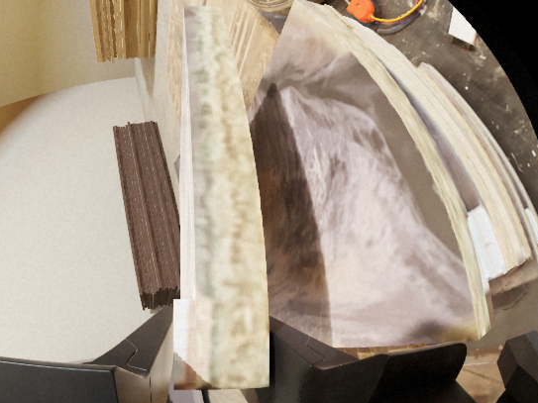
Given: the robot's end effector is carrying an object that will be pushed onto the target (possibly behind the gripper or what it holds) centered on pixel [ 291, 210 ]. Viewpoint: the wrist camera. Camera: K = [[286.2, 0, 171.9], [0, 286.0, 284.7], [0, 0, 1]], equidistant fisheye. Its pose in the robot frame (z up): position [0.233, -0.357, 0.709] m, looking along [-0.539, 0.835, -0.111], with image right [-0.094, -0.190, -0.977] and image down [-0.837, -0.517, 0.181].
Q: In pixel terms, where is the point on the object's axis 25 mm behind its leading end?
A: (176, 217)
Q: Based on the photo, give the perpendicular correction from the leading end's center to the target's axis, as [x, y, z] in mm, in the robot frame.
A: [7.1, -21.2, 0.0]
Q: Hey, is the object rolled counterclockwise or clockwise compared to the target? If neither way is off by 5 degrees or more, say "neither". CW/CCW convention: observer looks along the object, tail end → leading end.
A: neither
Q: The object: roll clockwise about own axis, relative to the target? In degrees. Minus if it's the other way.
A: 1
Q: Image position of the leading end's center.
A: (212, 218)
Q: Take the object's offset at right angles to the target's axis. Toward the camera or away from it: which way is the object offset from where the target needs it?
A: Away
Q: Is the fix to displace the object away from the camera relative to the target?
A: No
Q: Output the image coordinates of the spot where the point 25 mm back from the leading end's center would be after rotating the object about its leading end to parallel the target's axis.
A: (177, 223)
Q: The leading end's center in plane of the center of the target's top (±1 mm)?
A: no
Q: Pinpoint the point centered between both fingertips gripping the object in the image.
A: (203, 320)
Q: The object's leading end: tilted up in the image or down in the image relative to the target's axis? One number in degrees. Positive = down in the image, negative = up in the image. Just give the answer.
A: 9
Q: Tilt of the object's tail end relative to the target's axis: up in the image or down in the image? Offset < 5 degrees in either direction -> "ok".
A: up
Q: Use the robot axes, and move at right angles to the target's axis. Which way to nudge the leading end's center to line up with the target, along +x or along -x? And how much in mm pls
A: +x, 7 mm
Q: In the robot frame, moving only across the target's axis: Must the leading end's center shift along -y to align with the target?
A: yes
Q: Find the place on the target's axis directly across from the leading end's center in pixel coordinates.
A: (223, 218)
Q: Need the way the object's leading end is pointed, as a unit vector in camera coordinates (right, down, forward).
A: [1.00, 0.00, -0.01]
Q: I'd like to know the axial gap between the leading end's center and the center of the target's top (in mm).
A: 50 mm
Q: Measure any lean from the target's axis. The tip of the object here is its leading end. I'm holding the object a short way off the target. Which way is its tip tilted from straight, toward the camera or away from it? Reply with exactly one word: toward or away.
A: toward
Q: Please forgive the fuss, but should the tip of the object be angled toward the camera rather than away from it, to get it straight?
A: No
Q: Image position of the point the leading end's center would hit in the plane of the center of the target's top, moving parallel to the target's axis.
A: (275, 210)
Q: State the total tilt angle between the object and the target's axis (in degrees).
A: 12 degrees
